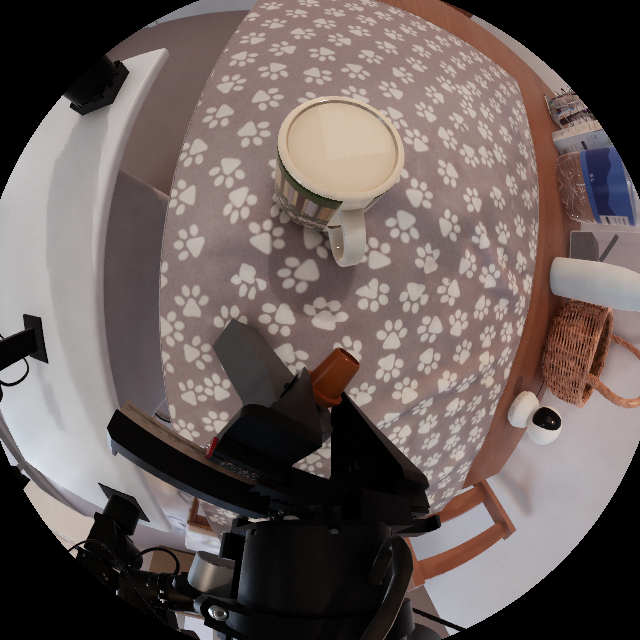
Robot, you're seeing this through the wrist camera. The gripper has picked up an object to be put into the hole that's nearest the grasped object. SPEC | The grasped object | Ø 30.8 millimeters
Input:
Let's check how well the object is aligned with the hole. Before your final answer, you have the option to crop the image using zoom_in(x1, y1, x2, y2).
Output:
zoom_in(260, 350, 380, 470)
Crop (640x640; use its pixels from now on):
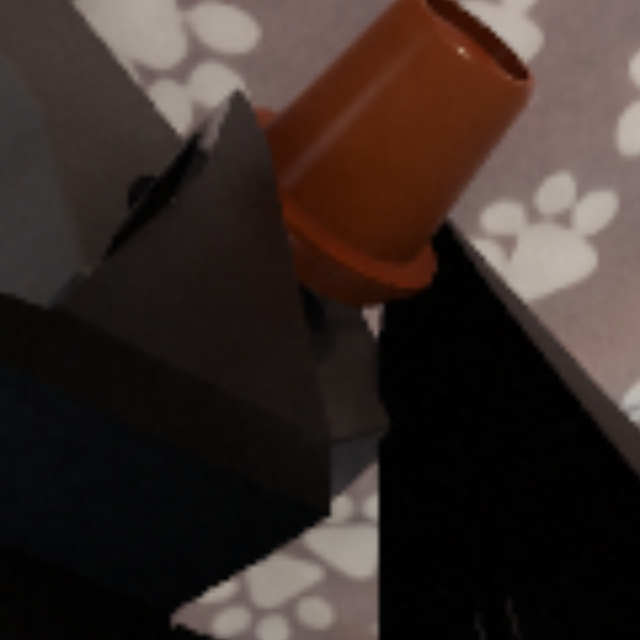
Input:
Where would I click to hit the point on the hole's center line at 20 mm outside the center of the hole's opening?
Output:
[342, 153]
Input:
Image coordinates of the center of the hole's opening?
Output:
[234, 269]
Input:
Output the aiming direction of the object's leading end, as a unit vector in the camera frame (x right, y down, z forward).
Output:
[-0.61, 0.78, 0.16]
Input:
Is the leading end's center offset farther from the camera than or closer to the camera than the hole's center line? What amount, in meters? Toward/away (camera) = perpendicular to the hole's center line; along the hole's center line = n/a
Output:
Farther, 0.004 m
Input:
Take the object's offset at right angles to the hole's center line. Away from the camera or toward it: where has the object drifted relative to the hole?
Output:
Away from it
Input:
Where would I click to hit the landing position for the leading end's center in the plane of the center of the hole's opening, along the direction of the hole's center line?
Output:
[259, 279]
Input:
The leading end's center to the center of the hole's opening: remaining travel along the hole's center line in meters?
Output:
0.009 m
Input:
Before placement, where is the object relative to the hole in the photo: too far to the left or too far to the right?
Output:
It's too far to the right.
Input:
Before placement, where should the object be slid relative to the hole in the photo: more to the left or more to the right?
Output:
It should be slid more to the left.
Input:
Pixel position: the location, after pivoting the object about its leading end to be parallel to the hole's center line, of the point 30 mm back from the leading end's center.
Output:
[470, 51]
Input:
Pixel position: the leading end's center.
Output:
[304, 231]
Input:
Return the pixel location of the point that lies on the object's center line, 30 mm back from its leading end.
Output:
[463, 50]
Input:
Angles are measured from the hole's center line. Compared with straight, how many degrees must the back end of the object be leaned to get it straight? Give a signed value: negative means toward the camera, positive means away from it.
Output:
+6°
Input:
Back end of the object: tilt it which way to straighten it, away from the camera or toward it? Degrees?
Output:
Away from the camera, 6°
